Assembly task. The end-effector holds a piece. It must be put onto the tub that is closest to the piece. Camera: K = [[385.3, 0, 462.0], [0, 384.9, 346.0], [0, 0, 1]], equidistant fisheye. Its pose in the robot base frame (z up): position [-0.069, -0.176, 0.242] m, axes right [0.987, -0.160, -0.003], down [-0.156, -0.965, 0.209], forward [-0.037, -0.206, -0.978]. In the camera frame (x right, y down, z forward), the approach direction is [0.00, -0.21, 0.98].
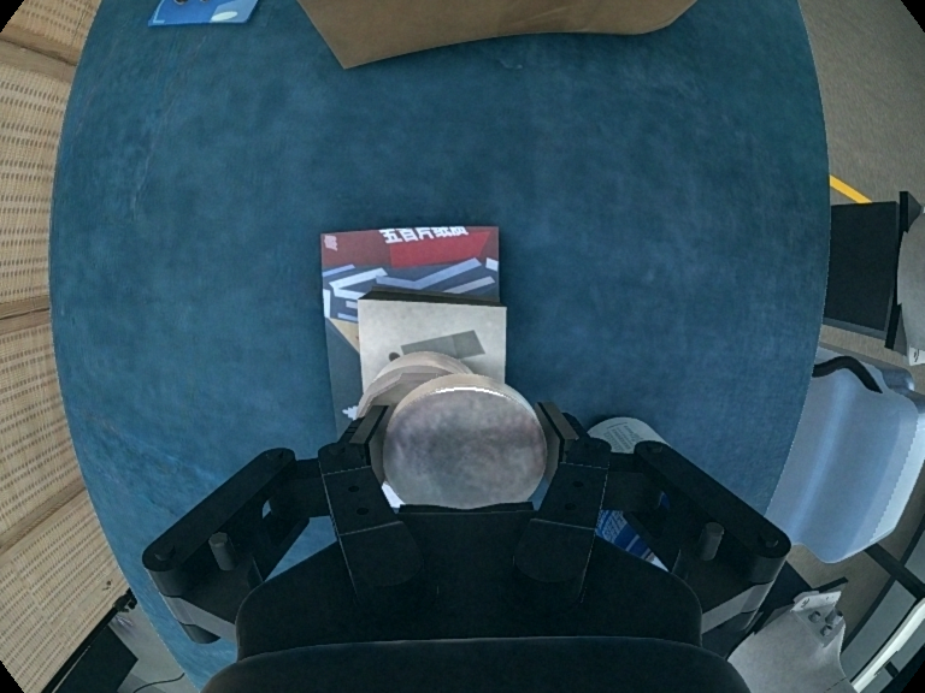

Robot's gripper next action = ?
Tilt the piece's back end 3° towards the camera, pivoting on its leading end. Shift the piece 17.2 mm left and 3.0 mm away from the camera. Then push it straight on.

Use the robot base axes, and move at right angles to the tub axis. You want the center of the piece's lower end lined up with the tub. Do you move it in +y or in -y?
+y

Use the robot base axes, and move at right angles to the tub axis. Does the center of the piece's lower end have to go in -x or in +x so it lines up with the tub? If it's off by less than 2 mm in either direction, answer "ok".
-x

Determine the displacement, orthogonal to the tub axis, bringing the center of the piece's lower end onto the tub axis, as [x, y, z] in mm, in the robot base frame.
[-17.3, 2.0, 0.0]

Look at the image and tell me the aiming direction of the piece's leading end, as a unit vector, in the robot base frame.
[0.00, 0.05, -1.00]

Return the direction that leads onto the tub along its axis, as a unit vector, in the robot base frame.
[0.00, 0.00, -1.00]
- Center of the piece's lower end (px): (463, 445)
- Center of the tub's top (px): (418, 441)
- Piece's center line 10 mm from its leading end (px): (464, 459)
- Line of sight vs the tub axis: 27°
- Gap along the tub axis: 4.6 mm
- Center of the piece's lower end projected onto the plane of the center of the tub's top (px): (463, 440)
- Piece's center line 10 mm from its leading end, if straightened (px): (463, 458)
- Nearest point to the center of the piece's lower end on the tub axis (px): (417, 447)
